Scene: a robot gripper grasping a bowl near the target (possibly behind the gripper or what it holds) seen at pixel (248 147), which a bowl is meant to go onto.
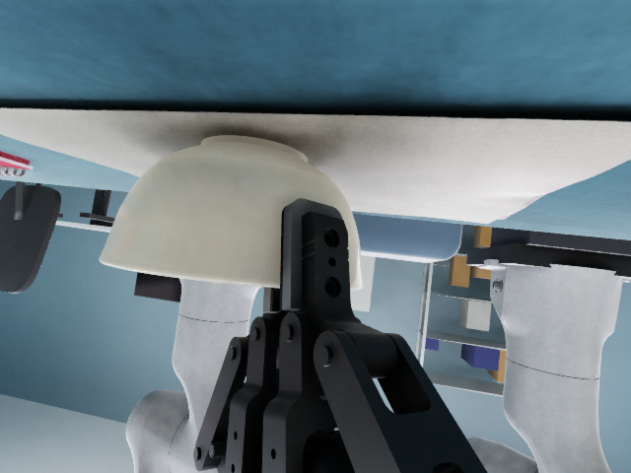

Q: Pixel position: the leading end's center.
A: x=255, y=153
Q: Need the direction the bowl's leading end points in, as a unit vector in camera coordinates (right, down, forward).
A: [0.11, -0.99, 0.06]
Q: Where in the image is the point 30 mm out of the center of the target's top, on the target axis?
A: x=239, y=209
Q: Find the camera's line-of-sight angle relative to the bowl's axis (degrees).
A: 75 degrees
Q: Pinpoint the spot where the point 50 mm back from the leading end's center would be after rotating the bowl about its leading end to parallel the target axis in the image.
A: x=241, y=255
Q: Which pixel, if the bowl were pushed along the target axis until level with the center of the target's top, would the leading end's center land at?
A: x=256, y=151
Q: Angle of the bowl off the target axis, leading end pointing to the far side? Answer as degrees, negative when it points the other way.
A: -1
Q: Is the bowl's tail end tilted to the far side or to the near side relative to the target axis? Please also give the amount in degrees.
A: Far side, 1 degree
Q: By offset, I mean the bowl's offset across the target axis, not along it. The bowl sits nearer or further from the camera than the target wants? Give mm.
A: Further, 4.7 mm.
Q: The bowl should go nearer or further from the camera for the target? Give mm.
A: Nearer, 4.7 mm.
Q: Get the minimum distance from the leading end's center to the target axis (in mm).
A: 6.1 mm
